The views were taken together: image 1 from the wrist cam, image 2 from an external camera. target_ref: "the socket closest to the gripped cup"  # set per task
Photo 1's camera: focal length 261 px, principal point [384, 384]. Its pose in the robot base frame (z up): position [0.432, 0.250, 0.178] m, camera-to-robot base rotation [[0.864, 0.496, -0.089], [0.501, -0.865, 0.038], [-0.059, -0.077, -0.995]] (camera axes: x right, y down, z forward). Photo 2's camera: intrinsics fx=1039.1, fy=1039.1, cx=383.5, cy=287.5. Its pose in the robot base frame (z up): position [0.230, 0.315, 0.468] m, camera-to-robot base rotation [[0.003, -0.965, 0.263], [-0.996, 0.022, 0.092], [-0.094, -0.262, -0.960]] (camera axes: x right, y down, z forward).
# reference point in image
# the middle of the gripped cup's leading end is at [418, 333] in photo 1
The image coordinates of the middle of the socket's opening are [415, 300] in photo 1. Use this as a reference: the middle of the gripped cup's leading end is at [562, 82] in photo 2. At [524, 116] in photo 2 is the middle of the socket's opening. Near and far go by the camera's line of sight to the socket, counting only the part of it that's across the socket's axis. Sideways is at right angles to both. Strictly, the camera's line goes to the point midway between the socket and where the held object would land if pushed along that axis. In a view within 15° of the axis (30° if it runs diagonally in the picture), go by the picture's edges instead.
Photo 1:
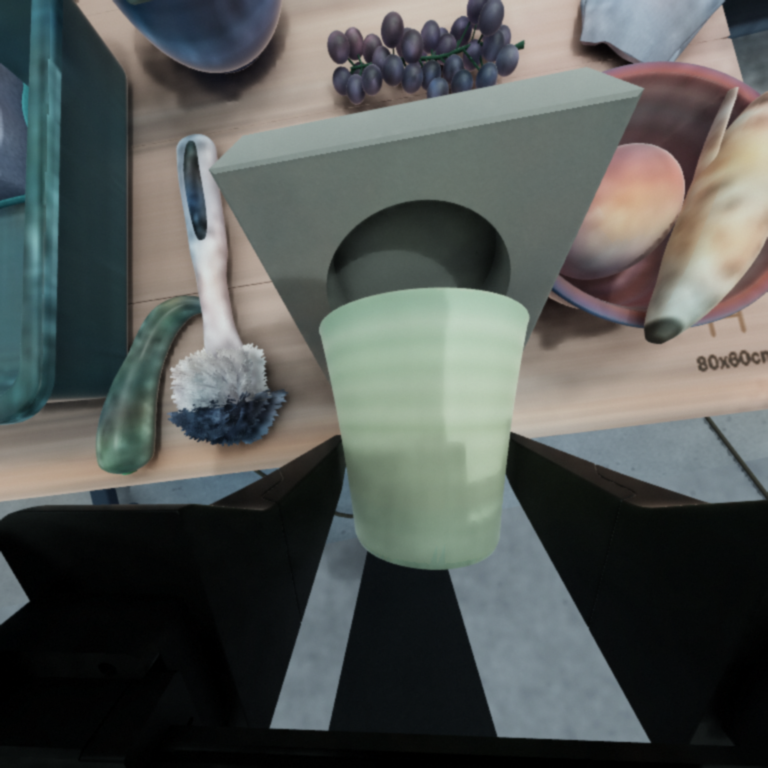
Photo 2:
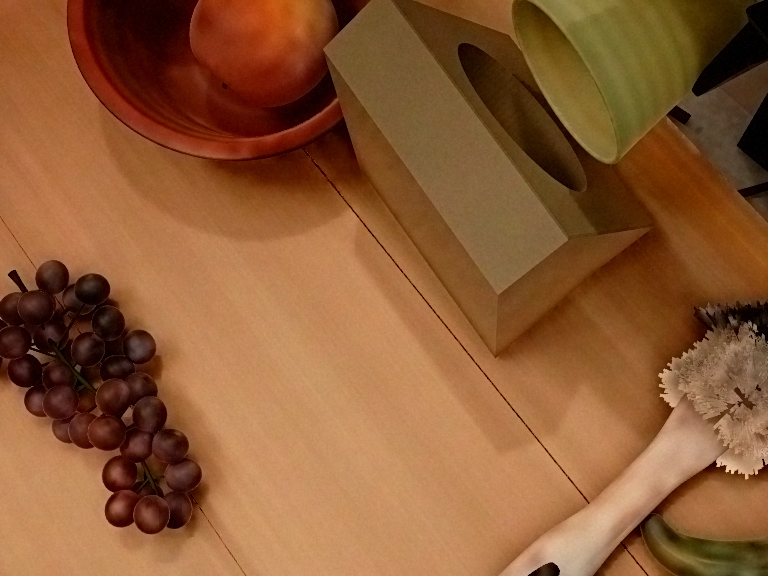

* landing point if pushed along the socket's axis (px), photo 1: [415, 299]
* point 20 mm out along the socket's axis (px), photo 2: [560, 84]
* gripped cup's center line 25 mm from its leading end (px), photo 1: [420, 393]
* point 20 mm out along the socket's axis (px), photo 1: [418, 331]
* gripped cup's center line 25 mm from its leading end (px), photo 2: [614, 50]
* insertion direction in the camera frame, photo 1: [0.01, -0.83, 0.55]

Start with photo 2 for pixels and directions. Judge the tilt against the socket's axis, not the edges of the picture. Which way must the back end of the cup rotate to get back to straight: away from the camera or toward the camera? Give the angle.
Toward the camera, 26°

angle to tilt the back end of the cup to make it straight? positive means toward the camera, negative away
+26°
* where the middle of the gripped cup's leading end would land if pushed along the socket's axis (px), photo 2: [523, 116]
